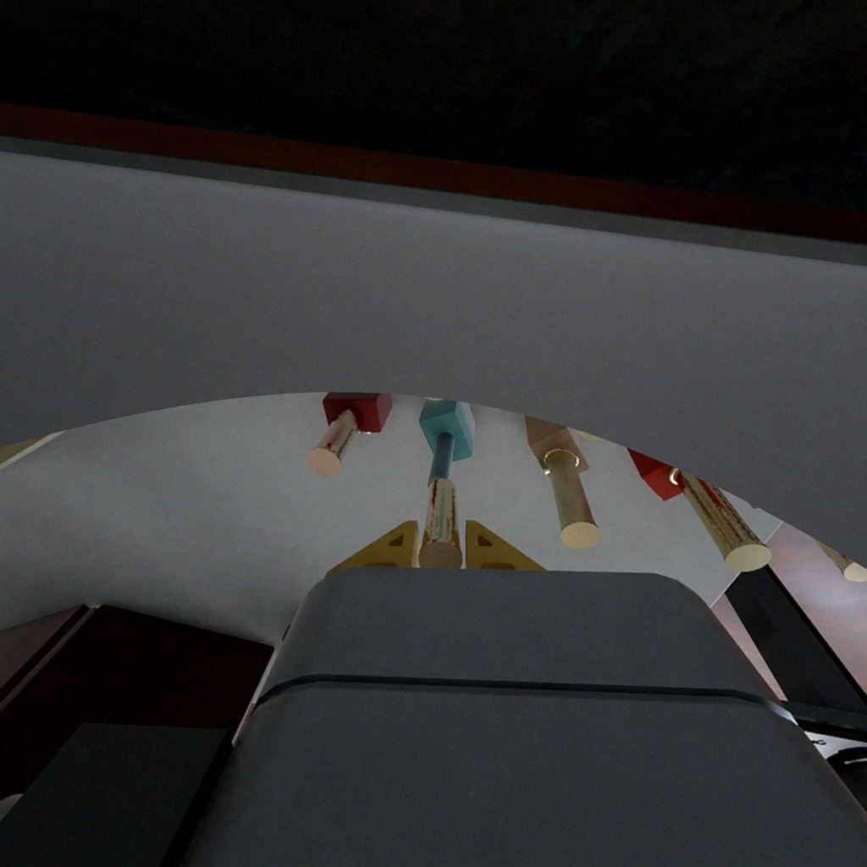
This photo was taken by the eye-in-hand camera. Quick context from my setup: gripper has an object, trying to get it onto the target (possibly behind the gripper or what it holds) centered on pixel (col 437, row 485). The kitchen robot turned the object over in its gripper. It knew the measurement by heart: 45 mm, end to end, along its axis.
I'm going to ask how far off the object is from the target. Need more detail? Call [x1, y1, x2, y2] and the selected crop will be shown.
[380, 450, 500, 570]
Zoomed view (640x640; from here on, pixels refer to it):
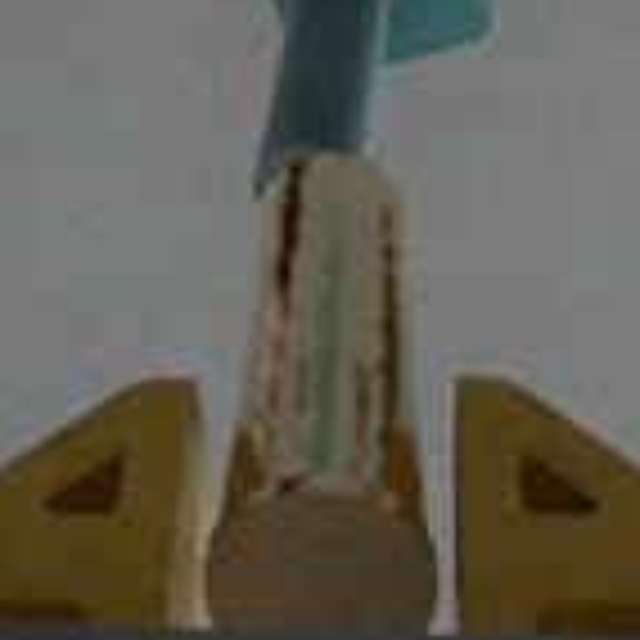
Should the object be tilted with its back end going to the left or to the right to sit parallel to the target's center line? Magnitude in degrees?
Left, 3 degrees
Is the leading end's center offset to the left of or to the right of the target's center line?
Right
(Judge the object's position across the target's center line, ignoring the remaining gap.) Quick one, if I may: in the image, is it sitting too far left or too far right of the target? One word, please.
right
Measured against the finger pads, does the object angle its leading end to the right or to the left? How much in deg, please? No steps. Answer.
0 degrees
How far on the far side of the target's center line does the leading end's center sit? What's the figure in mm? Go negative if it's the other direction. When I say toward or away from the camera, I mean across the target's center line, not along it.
-0.6
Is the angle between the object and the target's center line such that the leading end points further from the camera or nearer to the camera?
Further
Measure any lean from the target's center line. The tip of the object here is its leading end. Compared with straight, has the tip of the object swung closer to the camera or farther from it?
farther
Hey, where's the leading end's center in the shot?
[334, 221]
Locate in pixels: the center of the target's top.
[306, 189]
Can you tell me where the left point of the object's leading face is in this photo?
[258, 210]
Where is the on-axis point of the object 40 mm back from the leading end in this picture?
[322, 539]
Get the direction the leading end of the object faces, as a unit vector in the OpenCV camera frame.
[0.04, -0.37, 0.93]
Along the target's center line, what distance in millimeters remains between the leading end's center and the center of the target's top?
4.2 mm
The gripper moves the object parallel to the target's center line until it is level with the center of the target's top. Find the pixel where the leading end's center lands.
[339, 189]
